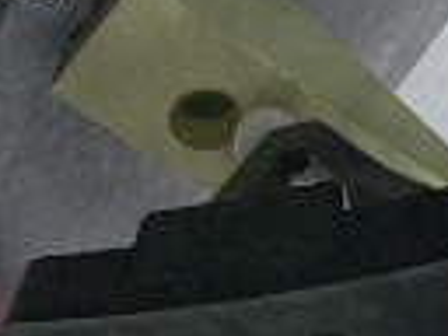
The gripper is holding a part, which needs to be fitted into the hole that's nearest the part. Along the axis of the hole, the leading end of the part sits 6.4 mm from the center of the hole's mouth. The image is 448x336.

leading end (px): (261, 135)
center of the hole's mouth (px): (205, 120)
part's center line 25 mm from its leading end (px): (309, 170)
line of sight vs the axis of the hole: 33°
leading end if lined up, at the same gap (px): (205, 133)
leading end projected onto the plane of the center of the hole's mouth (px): (259, 123)
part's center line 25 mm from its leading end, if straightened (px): (267, 191)
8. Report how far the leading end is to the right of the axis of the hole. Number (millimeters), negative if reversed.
15.3
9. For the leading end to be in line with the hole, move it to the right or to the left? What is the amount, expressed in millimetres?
left, 15.3 mm
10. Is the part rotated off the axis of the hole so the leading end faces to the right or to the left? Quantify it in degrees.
left, 25°
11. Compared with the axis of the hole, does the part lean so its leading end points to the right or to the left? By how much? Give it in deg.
left, 25°
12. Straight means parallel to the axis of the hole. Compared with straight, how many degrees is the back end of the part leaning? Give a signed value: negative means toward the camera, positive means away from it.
-10°
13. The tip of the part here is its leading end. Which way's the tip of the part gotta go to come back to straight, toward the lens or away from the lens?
Toward
